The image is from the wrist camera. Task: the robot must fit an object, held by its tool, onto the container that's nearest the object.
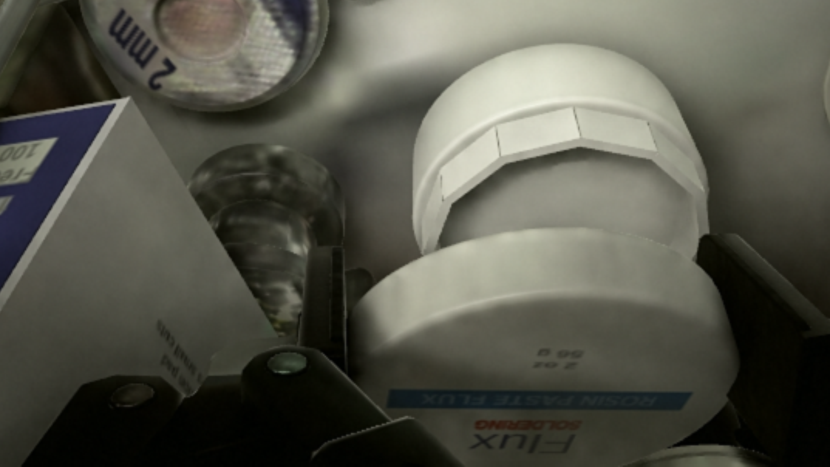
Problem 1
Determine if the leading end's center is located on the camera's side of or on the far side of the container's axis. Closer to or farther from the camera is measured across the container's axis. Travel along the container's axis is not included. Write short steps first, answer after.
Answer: Leading end at (525, 339), container at (566, 249)
Gap along the axis ≈ 31.1 mm
Pushed straight on, it lands at (506, 213)
Its miss has a component of 45.7 px towards the camera
Scale that way ≈ 3.57 px/mm
Offset = 45.7 / 3.57 = 12.8 mm
So: camera's side

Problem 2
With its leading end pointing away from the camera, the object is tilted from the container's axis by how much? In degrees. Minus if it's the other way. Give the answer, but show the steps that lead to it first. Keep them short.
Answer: If it were straight, the object would be seen about 51° from end-on
It's seen about 60° from end-on
Its back end leans 60 - 51 = 9° away from the camera, so its leading end points towards the camera
So: -9

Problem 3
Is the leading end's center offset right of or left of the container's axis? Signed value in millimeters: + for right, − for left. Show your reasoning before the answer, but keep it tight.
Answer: Leading end at (525, 339), container at (566, 249)
Gap along the axis ≈ 31.1 mm
Pushed straight on, it lands at (506, 213)
Its miss has a component of 51.8 px left
Scale that way ≈ 5.11 px/mm
Offset = 51.8 / 5.11 = 10.1 mm
So: -10.1

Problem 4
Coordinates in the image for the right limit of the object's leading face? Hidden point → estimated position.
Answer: (720, 308)

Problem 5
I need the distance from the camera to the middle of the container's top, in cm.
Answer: 19.0 cm

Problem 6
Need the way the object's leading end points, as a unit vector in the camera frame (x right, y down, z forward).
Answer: [-0.03, -0.76, 0.65]

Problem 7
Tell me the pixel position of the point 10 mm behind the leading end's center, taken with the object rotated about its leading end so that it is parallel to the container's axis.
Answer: (533, 387)
